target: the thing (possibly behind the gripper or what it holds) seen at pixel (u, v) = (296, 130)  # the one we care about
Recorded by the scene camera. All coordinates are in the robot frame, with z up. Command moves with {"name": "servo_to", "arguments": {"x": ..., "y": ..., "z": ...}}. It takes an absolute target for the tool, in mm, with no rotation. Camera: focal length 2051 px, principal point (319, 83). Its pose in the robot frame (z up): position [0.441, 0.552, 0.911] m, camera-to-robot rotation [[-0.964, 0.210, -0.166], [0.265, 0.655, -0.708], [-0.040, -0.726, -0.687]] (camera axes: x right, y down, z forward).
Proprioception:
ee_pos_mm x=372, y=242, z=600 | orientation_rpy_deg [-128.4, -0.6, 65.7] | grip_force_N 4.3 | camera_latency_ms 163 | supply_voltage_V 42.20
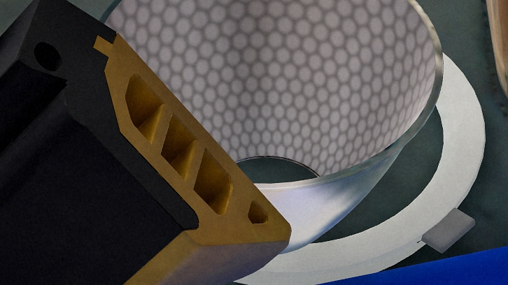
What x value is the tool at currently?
372 mm
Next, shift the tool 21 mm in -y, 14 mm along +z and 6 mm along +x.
{"name": "servo_to", "arguments": {"x": 378, "y": 221, "z": 614}}
